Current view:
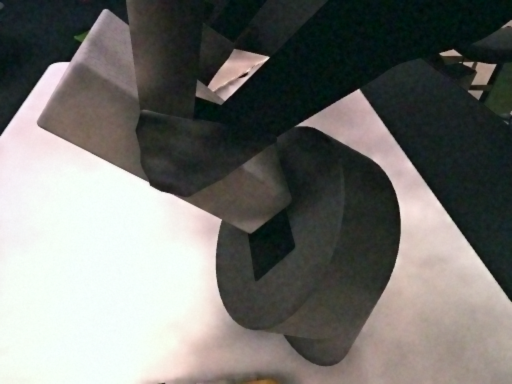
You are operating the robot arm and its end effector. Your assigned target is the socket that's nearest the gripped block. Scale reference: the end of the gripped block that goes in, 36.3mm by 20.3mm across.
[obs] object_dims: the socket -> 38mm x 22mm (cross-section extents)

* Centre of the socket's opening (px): [265, 220]
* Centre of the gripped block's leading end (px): [262, 183]
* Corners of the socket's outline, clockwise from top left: [274, 165], [295, 247], [255, 283], [242, 201]
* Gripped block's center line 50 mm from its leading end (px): [142, 105]
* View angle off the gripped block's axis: 55°
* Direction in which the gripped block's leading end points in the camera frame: [0.70, 0.43, 0.57]
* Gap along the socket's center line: 2.9 mm
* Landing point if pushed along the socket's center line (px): [268, 185]
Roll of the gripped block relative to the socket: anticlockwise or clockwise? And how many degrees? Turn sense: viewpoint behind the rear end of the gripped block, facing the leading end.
Anticlockwise, 2°
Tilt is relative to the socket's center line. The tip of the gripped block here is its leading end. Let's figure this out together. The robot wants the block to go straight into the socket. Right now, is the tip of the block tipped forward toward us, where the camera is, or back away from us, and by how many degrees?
Back away from us, 7 degrees.
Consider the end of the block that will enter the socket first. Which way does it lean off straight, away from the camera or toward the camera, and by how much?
Away from the camera, 7°
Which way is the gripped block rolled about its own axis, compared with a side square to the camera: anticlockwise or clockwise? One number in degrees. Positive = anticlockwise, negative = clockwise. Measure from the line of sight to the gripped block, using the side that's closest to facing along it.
-28
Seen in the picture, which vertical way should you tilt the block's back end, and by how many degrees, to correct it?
Down, 9°
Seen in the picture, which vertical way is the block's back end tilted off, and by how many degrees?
Up, 9°
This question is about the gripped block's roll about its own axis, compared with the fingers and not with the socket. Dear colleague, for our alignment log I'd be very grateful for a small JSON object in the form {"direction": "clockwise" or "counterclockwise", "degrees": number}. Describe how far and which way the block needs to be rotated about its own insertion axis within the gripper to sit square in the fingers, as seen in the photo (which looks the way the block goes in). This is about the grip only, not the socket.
{"direction": "clockwise", "degrees": 2}
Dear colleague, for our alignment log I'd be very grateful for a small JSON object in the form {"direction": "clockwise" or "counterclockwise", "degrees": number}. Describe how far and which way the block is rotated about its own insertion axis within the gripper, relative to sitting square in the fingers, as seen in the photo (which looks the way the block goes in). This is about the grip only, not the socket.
{"direction": "counterclockwise", "degrees": 2}
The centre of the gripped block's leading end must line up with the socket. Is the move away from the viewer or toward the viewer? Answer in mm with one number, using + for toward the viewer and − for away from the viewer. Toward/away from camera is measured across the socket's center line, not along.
+6.3
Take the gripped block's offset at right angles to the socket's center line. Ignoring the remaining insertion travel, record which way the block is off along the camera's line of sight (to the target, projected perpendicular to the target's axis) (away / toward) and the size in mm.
Away, 6.3 mm
